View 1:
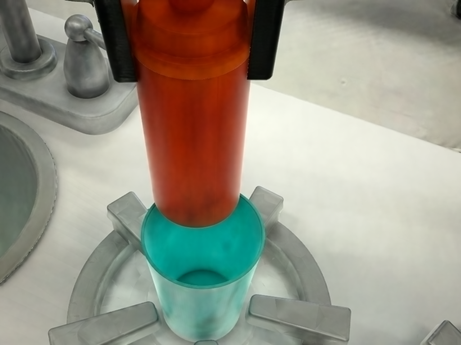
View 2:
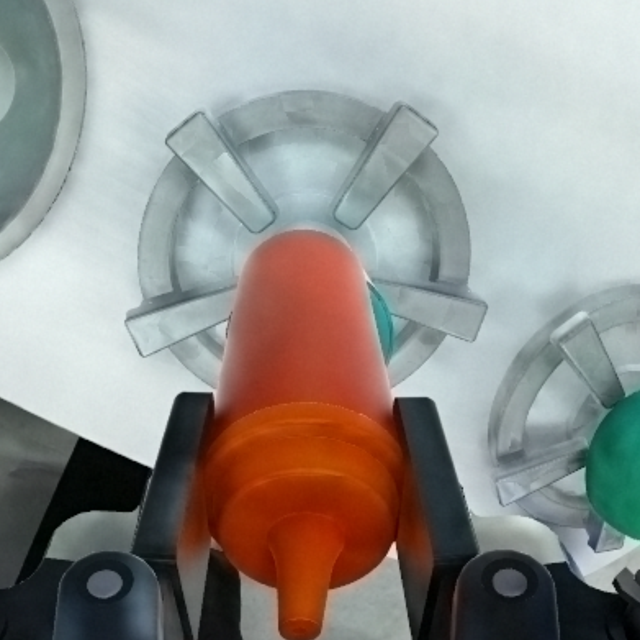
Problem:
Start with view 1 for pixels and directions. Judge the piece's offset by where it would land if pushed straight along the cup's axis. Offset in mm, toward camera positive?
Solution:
-16.7 mm

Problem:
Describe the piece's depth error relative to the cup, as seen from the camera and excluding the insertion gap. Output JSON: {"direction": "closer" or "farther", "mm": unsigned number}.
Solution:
{"direction": "farther", "mm": 16.7}

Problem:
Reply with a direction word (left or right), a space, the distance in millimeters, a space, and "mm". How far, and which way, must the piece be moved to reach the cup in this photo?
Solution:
right 2.8 mm
